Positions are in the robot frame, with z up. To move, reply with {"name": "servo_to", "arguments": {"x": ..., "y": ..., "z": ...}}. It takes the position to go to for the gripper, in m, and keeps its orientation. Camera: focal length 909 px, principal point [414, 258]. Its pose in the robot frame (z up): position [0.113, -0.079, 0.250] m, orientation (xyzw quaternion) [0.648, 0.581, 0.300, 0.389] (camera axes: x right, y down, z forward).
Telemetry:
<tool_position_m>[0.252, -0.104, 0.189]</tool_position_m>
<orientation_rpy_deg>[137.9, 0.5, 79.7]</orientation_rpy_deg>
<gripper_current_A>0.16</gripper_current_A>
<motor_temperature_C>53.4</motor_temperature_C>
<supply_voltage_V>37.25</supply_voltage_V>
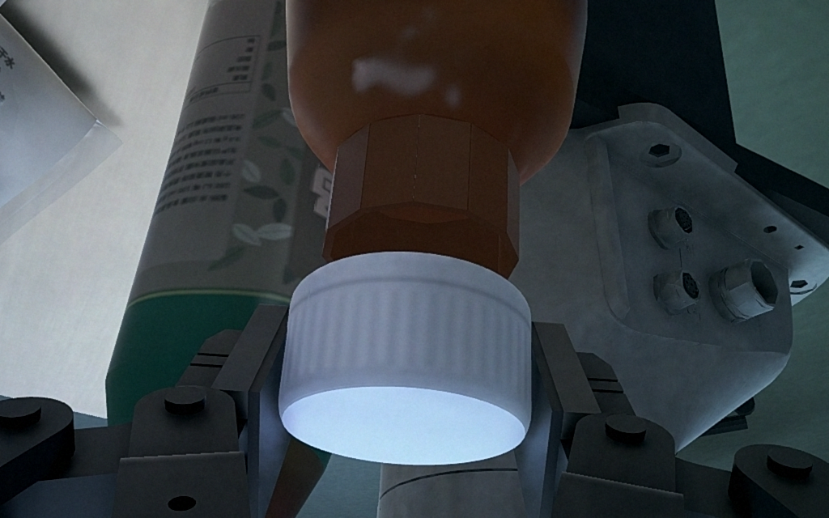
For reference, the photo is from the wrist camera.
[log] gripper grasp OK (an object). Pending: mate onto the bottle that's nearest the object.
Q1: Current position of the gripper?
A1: [0.252, -0.104, 0.189]
